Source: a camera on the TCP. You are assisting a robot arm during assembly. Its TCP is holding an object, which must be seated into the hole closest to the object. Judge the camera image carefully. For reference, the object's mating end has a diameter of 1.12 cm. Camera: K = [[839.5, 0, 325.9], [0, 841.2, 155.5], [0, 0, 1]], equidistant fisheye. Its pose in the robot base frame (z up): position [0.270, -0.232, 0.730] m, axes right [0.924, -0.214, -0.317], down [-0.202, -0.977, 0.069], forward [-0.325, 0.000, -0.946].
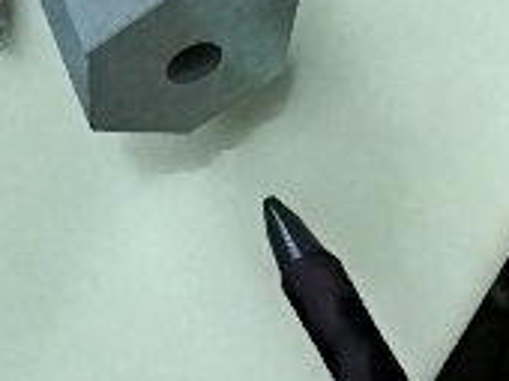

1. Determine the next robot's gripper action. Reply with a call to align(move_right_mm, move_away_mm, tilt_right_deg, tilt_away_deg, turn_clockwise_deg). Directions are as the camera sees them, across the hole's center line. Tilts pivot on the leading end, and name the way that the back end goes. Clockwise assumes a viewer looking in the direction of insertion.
align(-0.5, -2.2, -1, 3, 0)

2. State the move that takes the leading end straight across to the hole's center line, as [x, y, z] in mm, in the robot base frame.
[0.2, 0.8, 2.1]

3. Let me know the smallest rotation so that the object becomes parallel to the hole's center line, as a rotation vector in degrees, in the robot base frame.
[2, 0, -2]

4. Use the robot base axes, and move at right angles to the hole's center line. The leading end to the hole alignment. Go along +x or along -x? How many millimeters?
0.2 mm +x

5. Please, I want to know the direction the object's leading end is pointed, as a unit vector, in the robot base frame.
[-0.42, 0.84, -0.33]

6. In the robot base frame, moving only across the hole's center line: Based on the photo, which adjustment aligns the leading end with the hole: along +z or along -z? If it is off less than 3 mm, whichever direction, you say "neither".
neither

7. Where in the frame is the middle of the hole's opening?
(194, 63)

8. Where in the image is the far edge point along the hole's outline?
(202, 78)

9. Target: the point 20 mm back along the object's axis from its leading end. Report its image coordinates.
(320, 292)

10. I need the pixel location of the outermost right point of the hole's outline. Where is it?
(221, 49)

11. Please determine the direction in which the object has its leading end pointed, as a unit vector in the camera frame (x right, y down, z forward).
[-0.46, -0.76, 0.45]

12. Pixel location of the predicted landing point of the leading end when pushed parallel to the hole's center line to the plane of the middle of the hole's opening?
(199, 68)

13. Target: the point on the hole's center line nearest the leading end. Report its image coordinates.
(264, 196)

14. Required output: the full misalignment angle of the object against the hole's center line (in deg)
3
